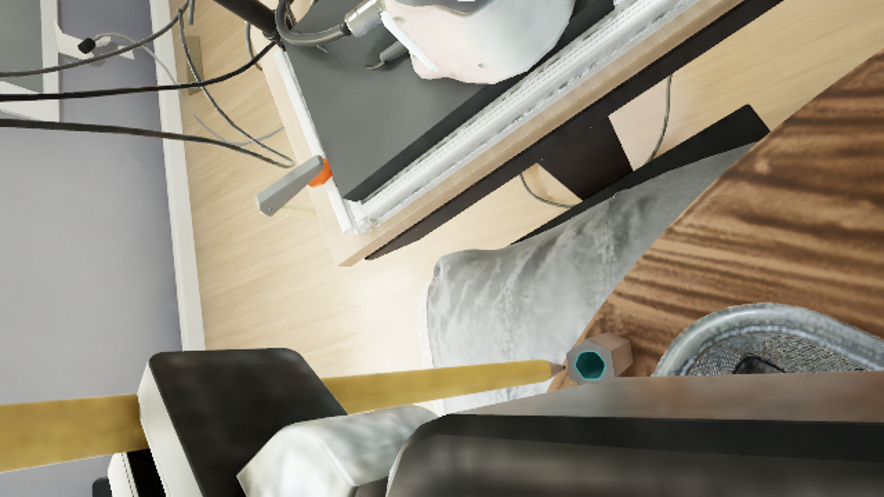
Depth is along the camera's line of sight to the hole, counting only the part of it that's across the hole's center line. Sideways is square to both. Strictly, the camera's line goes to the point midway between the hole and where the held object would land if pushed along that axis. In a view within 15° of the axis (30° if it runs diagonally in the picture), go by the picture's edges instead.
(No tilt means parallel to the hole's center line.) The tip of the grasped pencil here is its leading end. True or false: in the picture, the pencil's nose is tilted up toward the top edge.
False
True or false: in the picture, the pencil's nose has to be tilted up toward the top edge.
True
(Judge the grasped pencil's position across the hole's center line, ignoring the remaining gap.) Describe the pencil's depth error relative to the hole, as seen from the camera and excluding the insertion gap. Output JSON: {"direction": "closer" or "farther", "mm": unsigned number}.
{"direction": "farther", "mm": 7.9}
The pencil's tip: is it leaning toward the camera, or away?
toward
